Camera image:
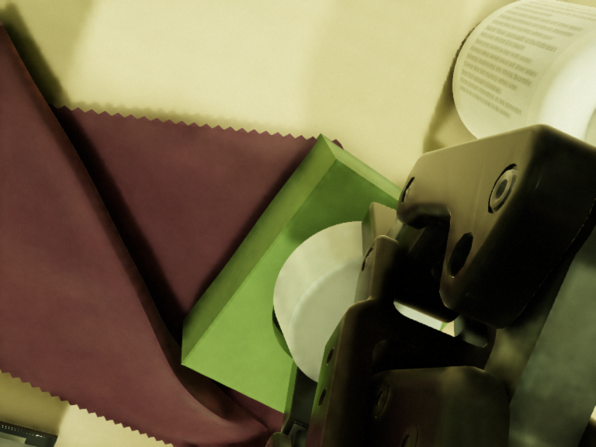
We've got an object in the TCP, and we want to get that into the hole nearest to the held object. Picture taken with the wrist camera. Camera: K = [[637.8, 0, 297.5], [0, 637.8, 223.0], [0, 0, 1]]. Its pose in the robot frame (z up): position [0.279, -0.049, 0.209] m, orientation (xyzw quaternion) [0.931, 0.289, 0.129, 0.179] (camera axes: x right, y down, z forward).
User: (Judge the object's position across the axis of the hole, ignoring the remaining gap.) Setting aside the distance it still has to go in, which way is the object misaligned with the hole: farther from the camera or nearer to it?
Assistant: Nearer
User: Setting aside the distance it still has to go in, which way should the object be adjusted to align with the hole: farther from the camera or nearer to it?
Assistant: Farther
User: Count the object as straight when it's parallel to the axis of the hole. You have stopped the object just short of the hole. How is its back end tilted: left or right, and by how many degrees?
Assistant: Right, 5°
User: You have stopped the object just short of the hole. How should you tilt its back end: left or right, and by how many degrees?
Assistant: Left, 5°
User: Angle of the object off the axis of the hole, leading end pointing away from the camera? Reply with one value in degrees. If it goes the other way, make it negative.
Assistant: -5
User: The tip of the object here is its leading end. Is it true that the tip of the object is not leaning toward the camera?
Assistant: No
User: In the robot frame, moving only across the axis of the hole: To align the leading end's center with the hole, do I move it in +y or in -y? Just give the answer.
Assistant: -y
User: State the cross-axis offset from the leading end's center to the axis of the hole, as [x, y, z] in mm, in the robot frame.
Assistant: [17.0, -16.5, 0.0]
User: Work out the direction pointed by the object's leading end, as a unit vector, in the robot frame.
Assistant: [-0.12, -0.03, -0.99]
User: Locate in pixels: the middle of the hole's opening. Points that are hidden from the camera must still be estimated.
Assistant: (342, 313)
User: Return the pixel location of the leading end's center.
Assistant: (347, 289)
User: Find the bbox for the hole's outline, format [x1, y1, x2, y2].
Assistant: [272, 250, 411, 371]
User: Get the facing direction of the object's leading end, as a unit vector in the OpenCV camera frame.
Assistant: [-0.25, -0.44, 0.86]
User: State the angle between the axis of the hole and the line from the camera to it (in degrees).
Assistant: 34°
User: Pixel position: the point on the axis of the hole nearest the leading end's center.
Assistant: (357, 354)
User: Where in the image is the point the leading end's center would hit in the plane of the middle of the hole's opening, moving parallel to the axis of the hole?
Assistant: (332, 253)
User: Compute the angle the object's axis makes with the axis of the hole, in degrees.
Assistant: 7°
